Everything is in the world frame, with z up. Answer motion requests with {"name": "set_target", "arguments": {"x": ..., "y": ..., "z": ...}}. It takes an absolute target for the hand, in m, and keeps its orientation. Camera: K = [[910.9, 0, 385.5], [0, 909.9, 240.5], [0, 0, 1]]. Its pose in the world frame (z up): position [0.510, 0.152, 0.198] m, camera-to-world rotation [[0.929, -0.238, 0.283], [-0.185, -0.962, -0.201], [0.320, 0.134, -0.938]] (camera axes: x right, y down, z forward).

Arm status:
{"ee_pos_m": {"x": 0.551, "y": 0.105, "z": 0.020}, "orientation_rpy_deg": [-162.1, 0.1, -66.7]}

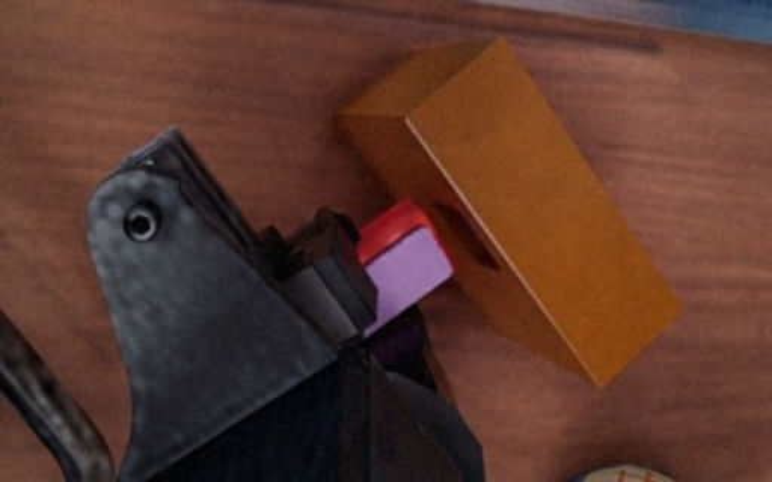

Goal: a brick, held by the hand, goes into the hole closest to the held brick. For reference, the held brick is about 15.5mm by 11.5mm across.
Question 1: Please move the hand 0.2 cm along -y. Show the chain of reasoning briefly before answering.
Now at {"x": 0.551, "y": 0.105, "z": 0.020}
Move by {"x": 0.000, "y": -0.002, "z": 0.000}
x: 0.551 + 0.000 = 0.551
y: 0.105 - 0.002 = 0.103
z: 0.020 + 0.000 = 0.020
Final answer: {"name": "set_target", "arguments": {"x": 0.551, "y": 0.103, "z": 0.020}}
